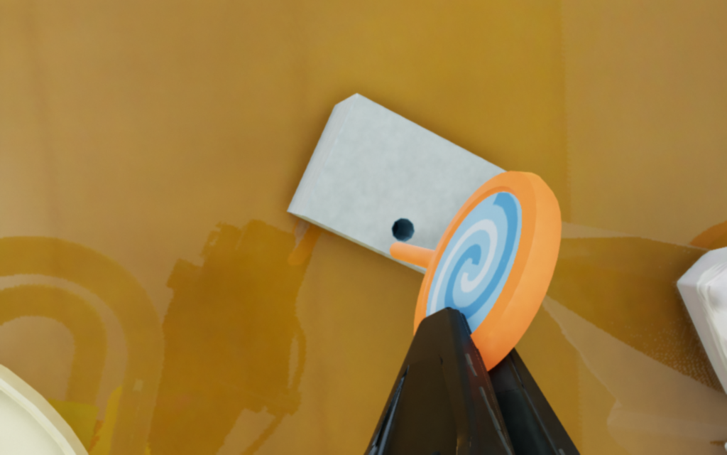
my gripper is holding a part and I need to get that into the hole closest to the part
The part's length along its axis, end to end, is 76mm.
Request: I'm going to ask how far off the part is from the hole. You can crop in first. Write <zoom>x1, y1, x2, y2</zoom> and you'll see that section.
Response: <zoom>330, 180, 450, 300</zoom>
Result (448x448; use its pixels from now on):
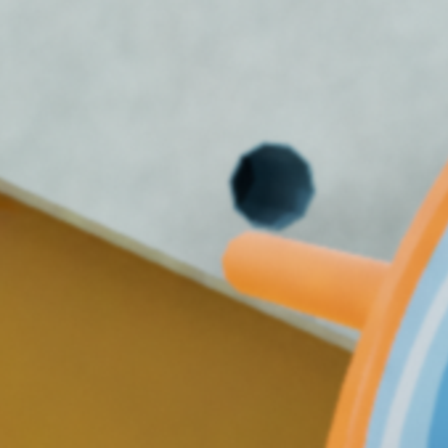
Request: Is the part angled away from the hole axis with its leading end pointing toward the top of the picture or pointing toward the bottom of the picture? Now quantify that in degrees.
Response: down, 1°
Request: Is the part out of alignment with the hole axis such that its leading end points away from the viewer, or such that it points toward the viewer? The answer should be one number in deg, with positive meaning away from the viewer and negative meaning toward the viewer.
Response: 0
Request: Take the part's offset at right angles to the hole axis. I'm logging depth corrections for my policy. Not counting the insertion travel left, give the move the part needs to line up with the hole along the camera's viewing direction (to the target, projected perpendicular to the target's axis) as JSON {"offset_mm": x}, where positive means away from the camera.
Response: {"offset_mm": 4}
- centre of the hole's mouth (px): [272, 186]
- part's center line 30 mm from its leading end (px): [393, 302]
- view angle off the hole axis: 18°
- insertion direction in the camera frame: [-0.25, -0.06, 0.97]
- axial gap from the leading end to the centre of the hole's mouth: 10 mm
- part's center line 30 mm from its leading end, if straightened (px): [395, 307]
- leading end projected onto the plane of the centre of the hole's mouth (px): [208, 249]
